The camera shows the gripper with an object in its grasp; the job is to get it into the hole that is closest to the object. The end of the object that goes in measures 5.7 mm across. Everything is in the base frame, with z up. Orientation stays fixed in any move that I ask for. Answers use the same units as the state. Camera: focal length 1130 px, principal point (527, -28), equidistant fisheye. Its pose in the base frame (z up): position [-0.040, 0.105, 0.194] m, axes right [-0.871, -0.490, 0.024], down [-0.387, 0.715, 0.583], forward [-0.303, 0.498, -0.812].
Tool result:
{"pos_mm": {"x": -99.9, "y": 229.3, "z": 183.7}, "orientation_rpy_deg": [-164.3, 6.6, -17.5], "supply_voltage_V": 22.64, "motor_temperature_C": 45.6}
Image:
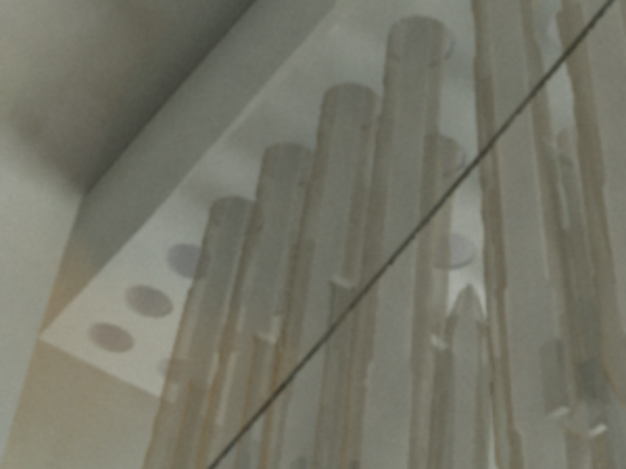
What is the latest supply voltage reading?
22.64 V

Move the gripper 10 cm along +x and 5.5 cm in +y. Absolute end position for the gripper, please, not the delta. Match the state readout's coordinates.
{"x": 0.1, "y": 284.3, "z": 183.7}
